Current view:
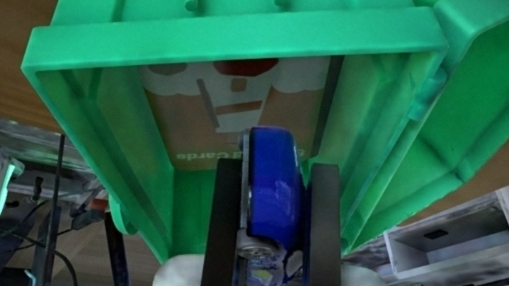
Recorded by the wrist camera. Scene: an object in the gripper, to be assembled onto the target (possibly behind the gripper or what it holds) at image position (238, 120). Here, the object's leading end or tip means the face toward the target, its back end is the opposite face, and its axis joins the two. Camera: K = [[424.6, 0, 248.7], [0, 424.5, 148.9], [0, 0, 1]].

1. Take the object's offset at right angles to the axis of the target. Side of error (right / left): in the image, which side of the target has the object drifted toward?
Right

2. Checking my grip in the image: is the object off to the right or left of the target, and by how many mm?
Right, 6.4 mm

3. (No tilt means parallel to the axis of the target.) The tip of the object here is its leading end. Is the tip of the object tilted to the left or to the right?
The tip is tilted to the right.

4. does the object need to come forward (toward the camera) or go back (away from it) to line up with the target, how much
back, 2.5 mm
